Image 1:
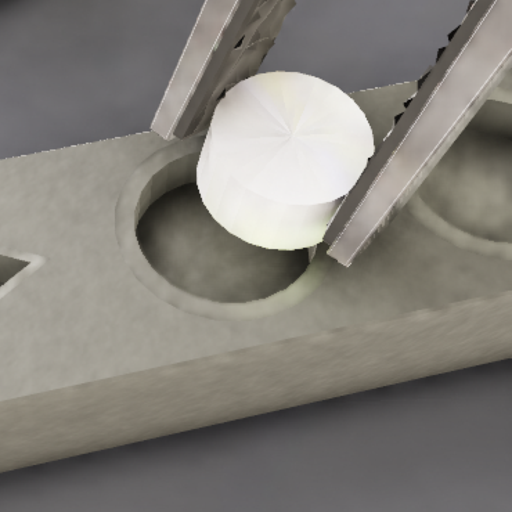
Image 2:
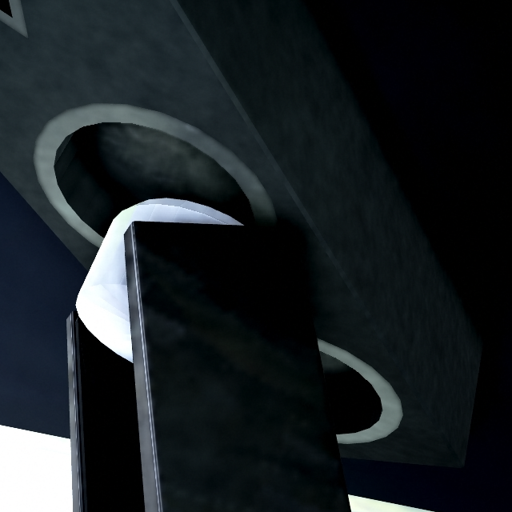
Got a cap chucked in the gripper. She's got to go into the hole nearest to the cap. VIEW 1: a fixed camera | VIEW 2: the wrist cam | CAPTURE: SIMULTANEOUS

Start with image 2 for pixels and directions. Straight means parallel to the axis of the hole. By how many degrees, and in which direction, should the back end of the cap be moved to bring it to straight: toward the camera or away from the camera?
4°, toward the camera

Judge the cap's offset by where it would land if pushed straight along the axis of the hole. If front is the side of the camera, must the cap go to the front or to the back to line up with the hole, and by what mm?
To the front, 4.0 mm.

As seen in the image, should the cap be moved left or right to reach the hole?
Left
